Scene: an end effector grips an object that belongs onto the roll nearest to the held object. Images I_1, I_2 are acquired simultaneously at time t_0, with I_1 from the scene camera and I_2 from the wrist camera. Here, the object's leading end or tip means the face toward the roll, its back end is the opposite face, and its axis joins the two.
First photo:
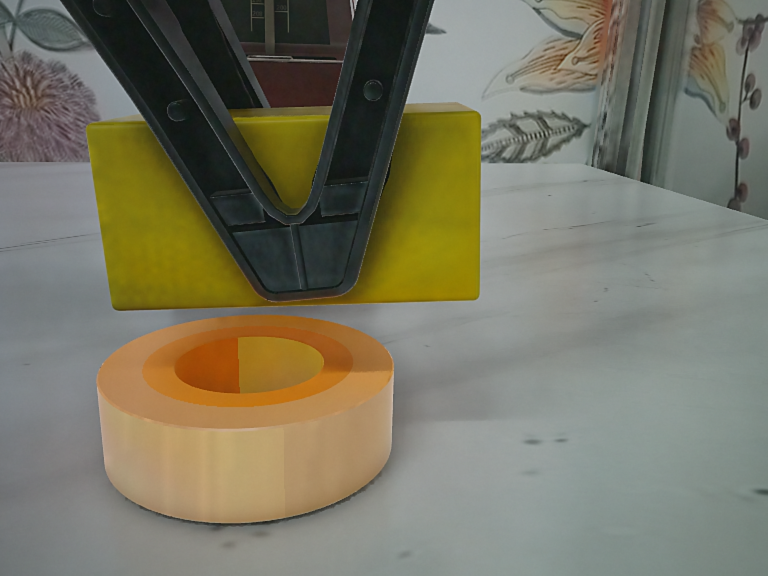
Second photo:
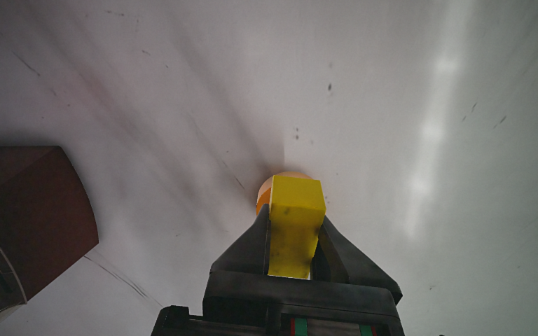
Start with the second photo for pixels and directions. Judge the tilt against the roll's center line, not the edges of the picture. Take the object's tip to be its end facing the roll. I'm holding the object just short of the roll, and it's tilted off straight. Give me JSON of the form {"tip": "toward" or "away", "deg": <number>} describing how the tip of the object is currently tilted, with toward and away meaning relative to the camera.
{"tip": "toward", "deg": 3}
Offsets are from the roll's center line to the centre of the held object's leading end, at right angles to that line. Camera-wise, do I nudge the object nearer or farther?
farther
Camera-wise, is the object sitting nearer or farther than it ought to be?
nearer
